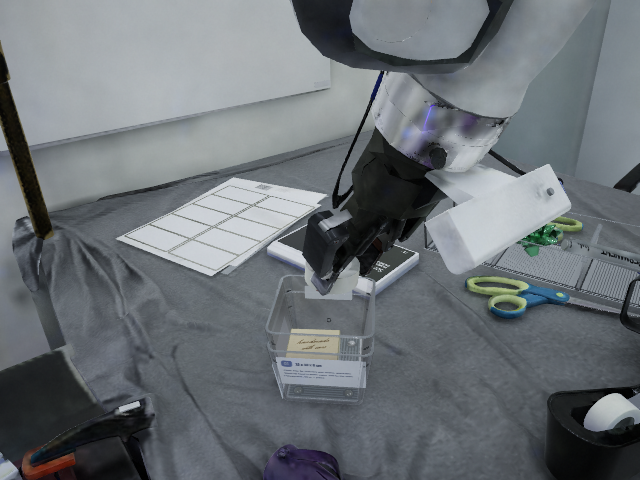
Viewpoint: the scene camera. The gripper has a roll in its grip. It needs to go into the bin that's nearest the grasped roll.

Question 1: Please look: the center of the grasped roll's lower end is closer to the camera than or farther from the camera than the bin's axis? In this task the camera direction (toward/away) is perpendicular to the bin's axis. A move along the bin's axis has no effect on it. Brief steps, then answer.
Lower end at (331, 278), bin at (323, 303)
Gap along the axis ≈ 16.1 mm
Pushed straight in, it lands at (331, 291)
Its miss has a component of 11.1 px farther from the camera
Scale that way ≈ 0.58 px/mm
Offset = 11.1 / 0.58 = 19.1 mm
Final answer: Farther
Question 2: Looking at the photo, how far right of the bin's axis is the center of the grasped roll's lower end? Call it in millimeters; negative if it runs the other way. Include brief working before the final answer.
Lower end at (331, 278), bin at (323, 303)
Gap along the axis ≈ 16.1 mm
Pushed straight in, it lands at (331, 291)
Its miss has a component of 8.2 px right
Scale that way ≈ 1.01 px/mm
Offset = 8.2 / 1.01 = 8.1 mm
Final answer: 8.1
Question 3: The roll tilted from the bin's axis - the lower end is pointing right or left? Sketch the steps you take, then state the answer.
Lower end at (331, 278)
10 mm back along its center line: (332, 270)
If it were straight, that would be at (331, 269)
The difference has a component of 0.9 px right
At about 1.02 px/mm, that's 0.9 / 1.02 = 0.9 mm
Its upper end leans asin(0.9 / 10) = 5° that way, so its lower end points left
Final answer: Left
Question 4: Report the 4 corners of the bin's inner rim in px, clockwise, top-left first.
(283, 275), (373, 278), (371, 336), (266, 331)
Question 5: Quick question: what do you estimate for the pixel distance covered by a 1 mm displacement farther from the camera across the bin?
0.6
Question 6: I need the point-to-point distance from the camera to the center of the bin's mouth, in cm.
50.4 cm
